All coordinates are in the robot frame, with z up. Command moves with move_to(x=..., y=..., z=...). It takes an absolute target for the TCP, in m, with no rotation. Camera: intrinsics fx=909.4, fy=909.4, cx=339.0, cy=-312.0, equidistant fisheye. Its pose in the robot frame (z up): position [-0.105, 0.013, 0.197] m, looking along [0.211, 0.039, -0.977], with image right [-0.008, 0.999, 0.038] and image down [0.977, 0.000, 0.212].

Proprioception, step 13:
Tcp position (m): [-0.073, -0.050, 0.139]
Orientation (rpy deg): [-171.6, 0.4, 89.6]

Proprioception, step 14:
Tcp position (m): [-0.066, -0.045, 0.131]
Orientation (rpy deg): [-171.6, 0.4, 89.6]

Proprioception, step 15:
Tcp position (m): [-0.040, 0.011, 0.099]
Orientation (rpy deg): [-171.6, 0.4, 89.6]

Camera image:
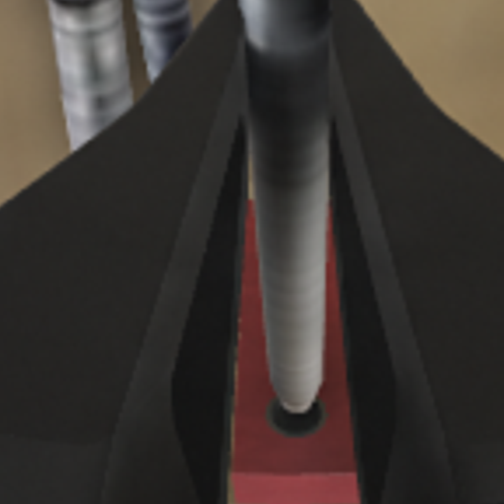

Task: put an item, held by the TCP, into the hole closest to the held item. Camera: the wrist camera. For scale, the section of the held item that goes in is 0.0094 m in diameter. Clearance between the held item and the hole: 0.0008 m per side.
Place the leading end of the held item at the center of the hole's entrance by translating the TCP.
move_to(x=-0.038, y=0.011, z=0.101)
